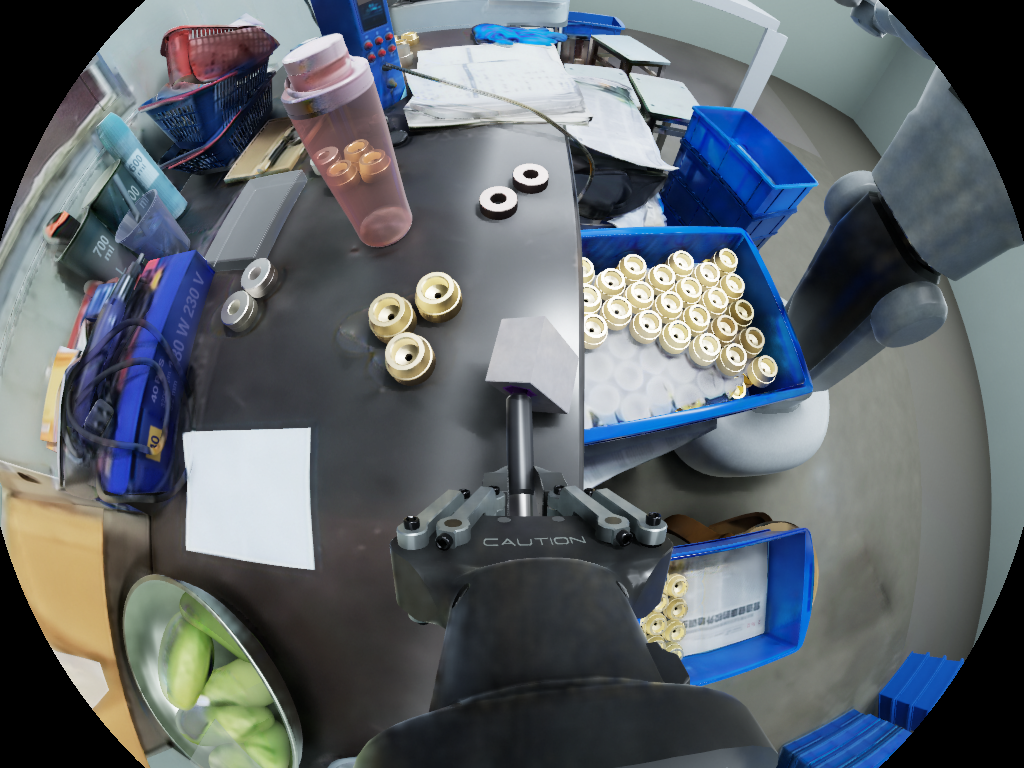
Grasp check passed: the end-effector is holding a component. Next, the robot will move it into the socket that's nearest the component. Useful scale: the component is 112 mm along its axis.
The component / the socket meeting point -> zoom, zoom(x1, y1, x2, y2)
zoom(450, 370, 570, 490)
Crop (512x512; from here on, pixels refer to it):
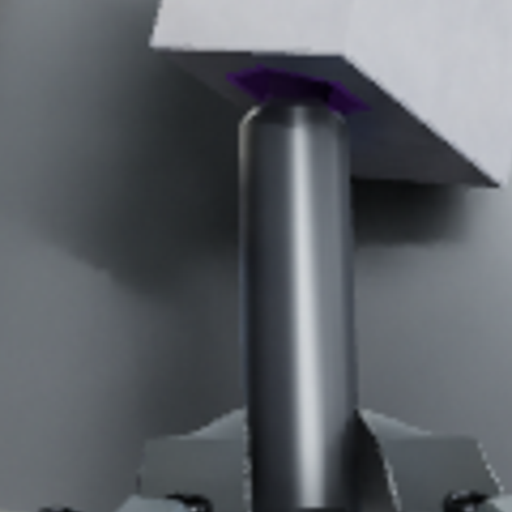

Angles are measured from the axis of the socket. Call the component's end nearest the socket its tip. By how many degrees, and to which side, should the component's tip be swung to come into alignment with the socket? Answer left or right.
13 degrees, right

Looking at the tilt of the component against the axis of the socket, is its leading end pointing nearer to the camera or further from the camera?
further

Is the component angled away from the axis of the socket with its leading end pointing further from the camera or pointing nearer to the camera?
further

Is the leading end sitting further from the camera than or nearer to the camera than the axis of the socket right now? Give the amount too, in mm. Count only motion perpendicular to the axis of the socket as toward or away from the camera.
Unclear from this view: probably between 3.0 mm nearer and 8.0 mm further. A closer look or another angle would help.

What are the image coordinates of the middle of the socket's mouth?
(297, 92)

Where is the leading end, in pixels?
(293, 113)

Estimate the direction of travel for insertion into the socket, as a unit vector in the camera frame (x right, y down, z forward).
[0.22, -0.93, 0.29]

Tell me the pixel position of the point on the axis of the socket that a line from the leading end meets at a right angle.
(293, 109)

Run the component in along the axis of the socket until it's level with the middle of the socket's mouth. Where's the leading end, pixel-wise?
(297, 96)

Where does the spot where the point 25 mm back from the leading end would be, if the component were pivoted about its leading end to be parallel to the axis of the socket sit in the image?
(257, 267)
